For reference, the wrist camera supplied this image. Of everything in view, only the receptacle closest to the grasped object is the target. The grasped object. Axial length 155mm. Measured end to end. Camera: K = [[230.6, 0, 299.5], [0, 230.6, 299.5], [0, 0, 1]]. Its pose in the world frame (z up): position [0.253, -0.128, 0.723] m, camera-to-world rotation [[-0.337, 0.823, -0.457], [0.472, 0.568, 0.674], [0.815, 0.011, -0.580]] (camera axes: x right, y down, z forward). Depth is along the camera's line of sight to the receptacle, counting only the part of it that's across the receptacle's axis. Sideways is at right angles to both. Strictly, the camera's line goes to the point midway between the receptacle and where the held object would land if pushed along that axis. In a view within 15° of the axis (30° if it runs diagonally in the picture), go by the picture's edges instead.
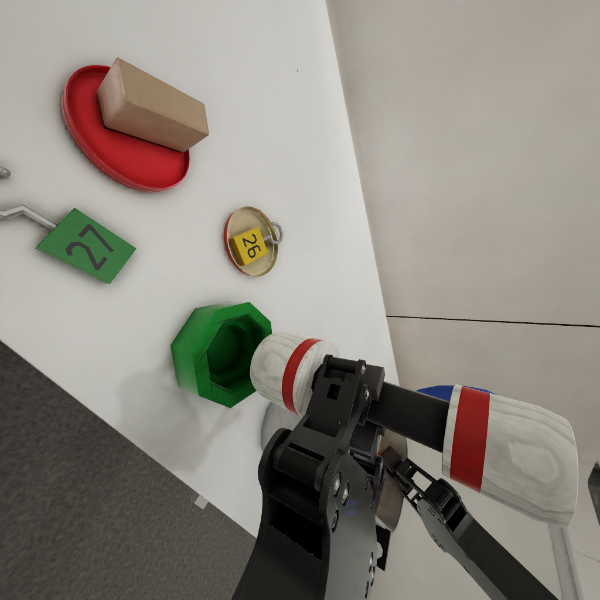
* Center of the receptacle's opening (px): (240, 352)
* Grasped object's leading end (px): (274, 362)
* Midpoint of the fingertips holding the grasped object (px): (371, 388)
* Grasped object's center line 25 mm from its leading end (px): (297, 371)
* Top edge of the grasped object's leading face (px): (283, 332)
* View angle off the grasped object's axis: 48 degrees
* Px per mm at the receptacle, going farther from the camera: 1.0
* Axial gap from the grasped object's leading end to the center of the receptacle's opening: 19.1 mm
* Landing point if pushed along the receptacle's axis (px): (257, 358)
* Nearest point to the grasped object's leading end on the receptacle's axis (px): (258, 356)
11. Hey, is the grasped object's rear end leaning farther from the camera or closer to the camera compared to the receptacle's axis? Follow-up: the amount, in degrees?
2 degrees closer
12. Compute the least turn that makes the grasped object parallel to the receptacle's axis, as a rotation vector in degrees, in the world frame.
[-1, -6, 0]
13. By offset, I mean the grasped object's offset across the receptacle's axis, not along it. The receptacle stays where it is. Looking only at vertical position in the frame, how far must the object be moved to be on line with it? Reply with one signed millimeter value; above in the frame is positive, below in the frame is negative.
+1.7 mm
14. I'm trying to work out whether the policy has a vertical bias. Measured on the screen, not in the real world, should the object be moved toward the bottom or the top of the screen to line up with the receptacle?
Top
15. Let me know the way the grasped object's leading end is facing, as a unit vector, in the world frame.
[-0.10, 0.01, -0.99]
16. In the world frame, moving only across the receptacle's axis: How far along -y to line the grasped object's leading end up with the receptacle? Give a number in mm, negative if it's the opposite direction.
19.4
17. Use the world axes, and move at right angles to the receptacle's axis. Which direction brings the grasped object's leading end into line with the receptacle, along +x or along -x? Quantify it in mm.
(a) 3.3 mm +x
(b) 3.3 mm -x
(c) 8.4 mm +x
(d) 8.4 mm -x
a
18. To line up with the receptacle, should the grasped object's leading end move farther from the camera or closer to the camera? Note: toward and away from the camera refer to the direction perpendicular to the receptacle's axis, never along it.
Closer
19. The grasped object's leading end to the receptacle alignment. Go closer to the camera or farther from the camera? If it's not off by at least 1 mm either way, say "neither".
Closer
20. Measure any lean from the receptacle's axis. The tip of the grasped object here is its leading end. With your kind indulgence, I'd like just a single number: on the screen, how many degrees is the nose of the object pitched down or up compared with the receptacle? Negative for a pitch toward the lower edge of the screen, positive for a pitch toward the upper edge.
+5°
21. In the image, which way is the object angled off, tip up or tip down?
Tip up
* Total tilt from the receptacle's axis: 6 degrees
